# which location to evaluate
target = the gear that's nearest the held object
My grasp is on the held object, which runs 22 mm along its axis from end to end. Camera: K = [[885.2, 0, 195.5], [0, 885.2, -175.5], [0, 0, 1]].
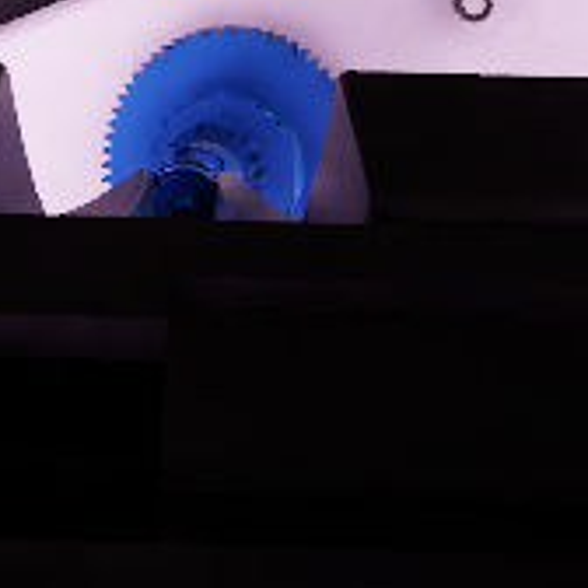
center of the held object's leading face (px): [185, 198]
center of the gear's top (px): [195, 189]
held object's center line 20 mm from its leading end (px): [183, 212]
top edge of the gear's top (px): [195, 147]
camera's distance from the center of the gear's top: 18.6 cm
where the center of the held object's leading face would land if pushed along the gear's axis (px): [194, 192]
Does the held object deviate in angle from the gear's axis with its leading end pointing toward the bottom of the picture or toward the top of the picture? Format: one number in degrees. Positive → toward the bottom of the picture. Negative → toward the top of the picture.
3.8
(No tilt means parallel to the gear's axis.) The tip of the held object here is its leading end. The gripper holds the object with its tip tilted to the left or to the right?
The tip is tilted to the left.
